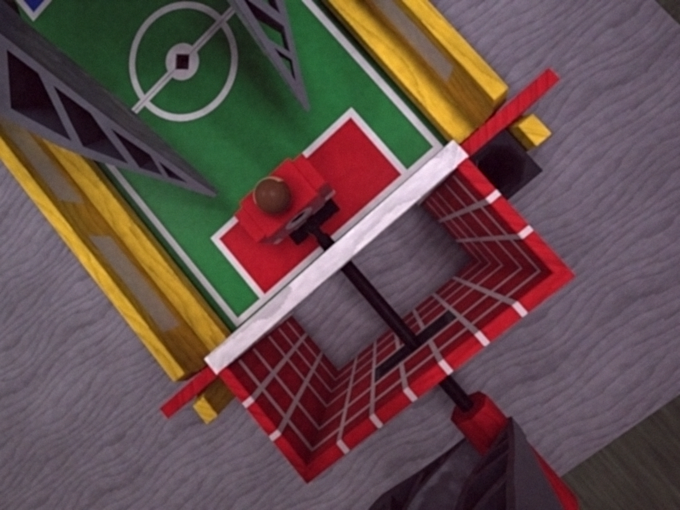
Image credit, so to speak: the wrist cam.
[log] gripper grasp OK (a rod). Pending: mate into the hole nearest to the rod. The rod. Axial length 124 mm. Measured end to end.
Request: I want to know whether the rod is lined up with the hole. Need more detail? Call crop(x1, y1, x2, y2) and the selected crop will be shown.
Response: crop(270, 170, 370, 270)
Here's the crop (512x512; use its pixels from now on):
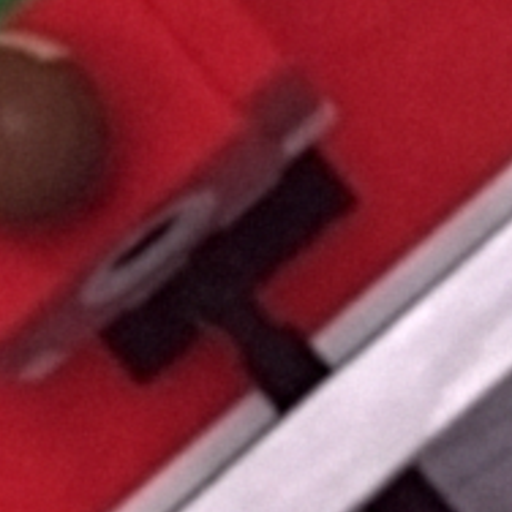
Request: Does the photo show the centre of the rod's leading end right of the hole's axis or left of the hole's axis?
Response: Right
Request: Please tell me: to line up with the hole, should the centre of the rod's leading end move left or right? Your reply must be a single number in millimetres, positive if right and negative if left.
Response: -2
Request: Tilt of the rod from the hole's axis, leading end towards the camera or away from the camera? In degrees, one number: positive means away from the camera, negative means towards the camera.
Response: 4
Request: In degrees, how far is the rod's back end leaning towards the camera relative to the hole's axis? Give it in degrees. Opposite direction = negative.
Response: 4
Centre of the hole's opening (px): (148, 248)
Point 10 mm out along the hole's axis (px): (240, 355)
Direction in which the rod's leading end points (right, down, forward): [-0.65, -0.75, 0.13]
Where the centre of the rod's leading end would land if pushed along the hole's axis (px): (172, 237)
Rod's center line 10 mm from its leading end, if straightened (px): (282, 366)
